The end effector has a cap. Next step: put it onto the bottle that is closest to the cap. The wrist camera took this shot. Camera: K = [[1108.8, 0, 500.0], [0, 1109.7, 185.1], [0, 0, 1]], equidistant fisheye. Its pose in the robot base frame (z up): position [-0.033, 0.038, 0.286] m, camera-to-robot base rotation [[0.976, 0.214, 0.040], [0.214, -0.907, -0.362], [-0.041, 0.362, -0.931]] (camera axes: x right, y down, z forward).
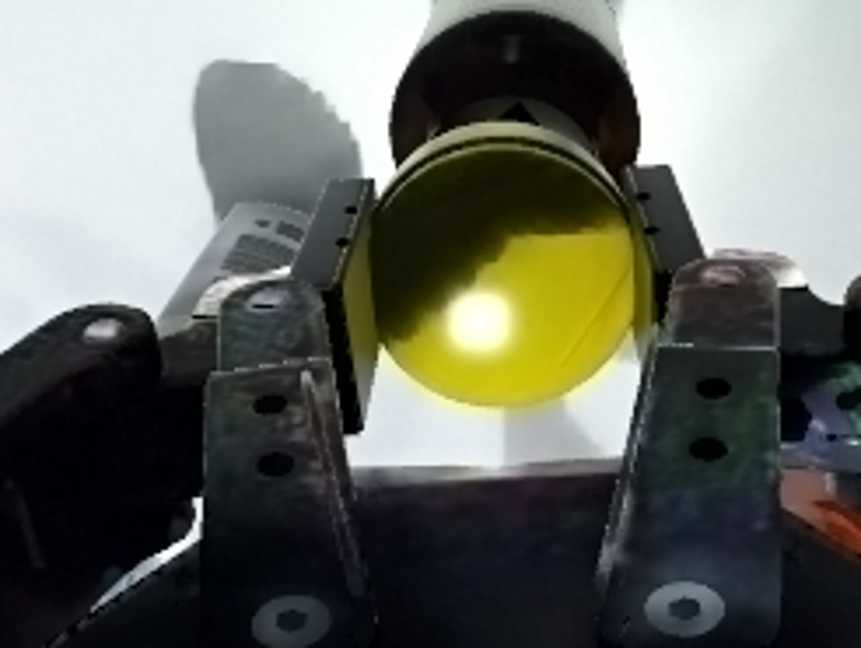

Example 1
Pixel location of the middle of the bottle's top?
(510, 182)
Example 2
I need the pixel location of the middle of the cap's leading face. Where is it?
(500, 250)
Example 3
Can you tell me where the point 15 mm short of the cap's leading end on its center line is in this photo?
(501, 287)
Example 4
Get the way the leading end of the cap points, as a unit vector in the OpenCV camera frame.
[-0.01, -0.28, 0.96]
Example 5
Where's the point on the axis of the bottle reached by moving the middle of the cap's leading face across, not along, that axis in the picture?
(503, 251)
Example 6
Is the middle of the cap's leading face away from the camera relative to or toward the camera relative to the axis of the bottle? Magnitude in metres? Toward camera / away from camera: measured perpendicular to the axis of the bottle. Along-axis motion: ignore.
0.0000 m
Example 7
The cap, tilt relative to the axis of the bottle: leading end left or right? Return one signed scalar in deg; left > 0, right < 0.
2
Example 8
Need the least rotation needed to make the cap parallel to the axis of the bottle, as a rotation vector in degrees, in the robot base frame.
[6, -2, 0]
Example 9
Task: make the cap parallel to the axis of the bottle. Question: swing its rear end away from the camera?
yes
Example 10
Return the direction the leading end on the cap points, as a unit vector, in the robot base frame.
[-0.03, -0.10, -0.99]
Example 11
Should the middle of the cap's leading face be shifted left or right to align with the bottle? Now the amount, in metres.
right, 0.0004 m
